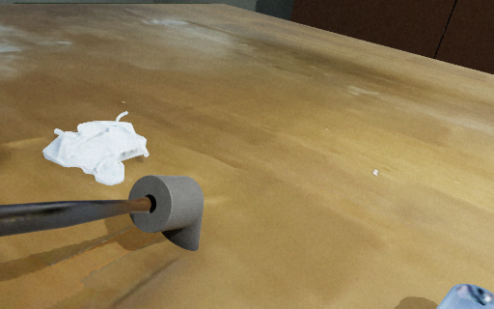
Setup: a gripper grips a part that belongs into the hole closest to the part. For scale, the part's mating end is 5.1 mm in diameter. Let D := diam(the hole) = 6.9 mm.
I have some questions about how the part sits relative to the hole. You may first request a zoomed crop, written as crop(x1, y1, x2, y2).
crop(50, 150, 200, 300)
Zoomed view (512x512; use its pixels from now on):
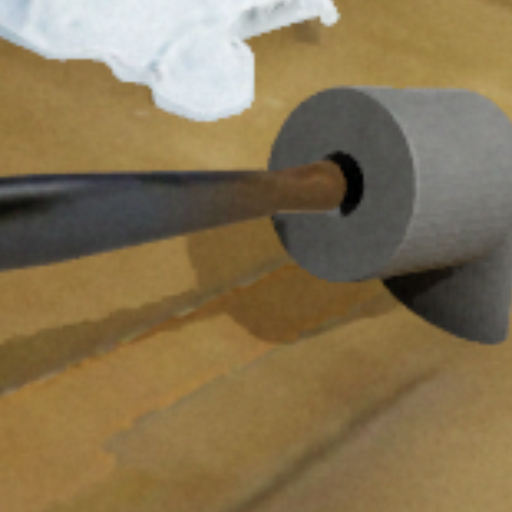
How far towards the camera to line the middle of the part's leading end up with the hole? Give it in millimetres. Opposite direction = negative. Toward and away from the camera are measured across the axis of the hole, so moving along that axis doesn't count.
-4.8
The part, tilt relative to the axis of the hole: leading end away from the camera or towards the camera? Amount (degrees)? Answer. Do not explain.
Towards, 1°
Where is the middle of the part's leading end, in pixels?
(325, 185)
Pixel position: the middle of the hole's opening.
(338, 184)
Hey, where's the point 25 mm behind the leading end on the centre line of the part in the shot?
(110, 209)
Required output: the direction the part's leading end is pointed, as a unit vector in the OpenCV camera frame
[0.47, 0.04, 0.88]
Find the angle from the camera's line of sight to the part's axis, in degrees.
43°
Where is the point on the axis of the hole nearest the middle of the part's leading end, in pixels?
(289, 188)
